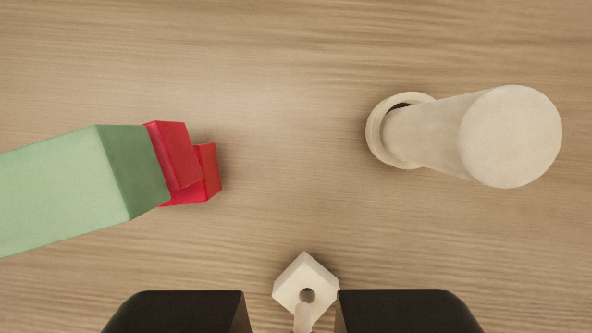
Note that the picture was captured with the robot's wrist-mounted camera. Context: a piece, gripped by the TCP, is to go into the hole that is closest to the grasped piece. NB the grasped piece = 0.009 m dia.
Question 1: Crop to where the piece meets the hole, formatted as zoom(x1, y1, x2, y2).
zoom(250, 233, 350, 333)
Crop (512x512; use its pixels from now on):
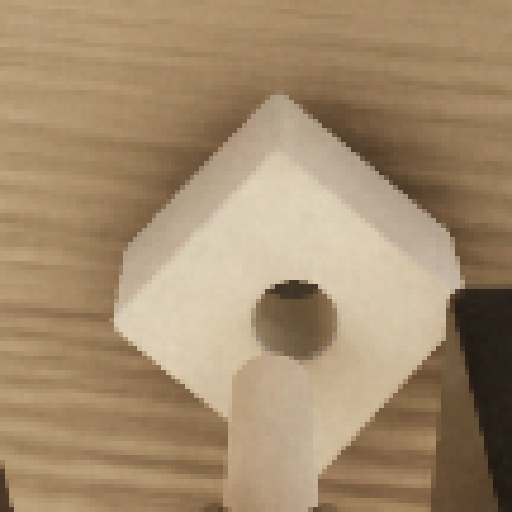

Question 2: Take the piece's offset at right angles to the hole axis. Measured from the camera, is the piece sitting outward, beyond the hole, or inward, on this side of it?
Outward

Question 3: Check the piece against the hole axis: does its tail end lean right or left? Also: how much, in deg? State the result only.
left, 0.5°

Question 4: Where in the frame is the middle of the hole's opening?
(295, 322)

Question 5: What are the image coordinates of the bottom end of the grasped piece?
(272, 390)

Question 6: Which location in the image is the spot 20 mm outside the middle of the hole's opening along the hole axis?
(298, 435)

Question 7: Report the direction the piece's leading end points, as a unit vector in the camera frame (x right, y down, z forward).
[0.03, -0.12, 0.99]

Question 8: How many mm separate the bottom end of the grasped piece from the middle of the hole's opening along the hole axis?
8 mm

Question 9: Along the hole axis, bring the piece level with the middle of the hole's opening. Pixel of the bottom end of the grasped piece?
(272, 349)

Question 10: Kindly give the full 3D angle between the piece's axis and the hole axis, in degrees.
0.7°
